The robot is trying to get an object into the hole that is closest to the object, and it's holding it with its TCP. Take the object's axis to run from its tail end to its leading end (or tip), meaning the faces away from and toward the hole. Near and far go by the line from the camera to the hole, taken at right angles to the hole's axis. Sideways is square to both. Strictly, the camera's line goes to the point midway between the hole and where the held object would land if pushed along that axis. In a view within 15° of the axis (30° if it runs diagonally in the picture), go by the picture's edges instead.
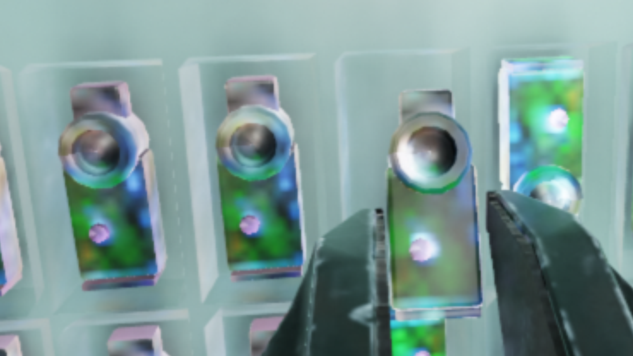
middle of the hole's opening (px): (406, 174)
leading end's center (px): (429, 204)
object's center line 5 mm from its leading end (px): (431, 200)
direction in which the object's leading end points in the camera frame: [-0.01, 0.15, 0.99]
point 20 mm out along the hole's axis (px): (421, 211)
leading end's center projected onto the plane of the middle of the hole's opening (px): (421, 185)
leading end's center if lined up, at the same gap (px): (413, 192)
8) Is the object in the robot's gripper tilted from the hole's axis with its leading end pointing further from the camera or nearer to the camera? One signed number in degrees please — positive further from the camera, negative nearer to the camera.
22
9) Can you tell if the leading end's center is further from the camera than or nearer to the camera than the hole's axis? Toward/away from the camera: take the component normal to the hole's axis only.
further
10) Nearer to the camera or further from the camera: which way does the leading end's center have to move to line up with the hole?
nearer
